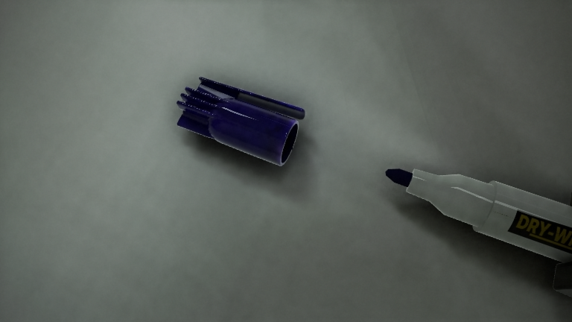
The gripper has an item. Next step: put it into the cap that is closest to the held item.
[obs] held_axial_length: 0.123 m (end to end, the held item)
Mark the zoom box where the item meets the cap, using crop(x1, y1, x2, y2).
crop(220, 10, 530, 320)
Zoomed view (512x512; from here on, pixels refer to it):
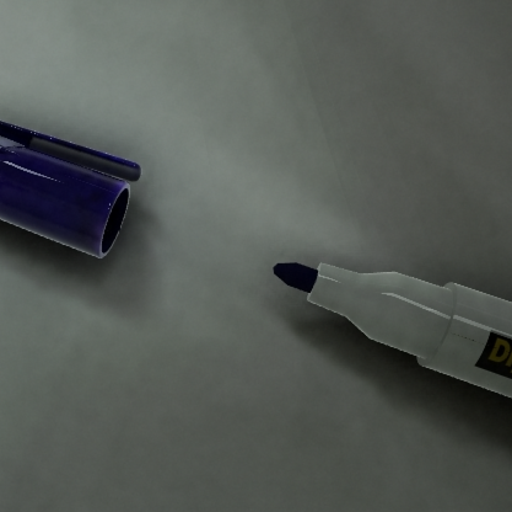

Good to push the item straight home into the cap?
Yes. It's lined up and straight, so slide it straight in.

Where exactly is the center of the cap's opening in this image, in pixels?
(115, 220)

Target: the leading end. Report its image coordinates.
(272, 267)

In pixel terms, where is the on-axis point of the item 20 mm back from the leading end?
(385, 306)

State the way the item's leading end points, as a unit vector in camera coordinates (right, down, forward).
[-0.92, -0.33, 0.22]

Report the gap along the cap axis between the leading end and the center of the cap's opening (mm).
30.6

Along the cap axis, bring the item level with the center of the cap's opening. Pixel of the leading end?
(118, 211)

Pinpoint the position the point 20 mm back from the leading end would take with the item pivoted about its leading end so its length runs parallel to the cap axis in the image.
(384, 307)

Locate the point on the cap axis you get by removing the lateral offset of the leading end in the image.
(269, 277)
